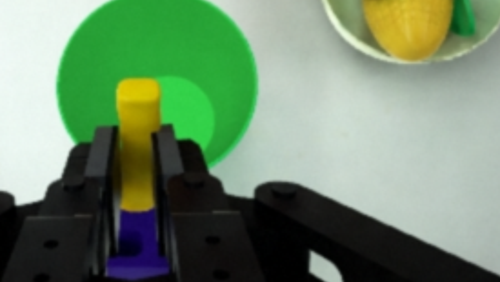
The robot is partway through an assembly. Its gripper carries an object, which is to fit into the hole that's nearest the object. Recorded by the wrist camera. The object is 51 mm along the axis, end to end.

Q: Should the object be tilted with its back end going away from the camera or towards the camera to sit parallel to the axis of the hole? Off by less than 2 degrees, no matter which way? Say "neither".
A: neither
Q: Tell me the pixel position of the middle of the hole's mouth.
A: (124, 243)
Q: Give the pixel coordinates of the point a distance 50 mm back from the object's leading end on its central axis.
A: (138, 92)
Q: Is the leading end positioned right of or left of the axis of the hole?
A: right
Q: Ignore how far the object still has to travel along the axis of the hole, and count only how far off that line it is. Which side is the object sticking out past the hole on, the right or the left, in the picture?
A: right
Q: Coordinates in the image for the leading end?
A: (136, 201)
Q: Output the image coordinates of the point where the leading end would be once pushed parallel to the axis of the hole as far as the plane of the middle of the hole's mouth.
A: (135, 238)
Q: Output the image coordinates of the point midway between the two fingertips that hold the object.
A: (135, 164)
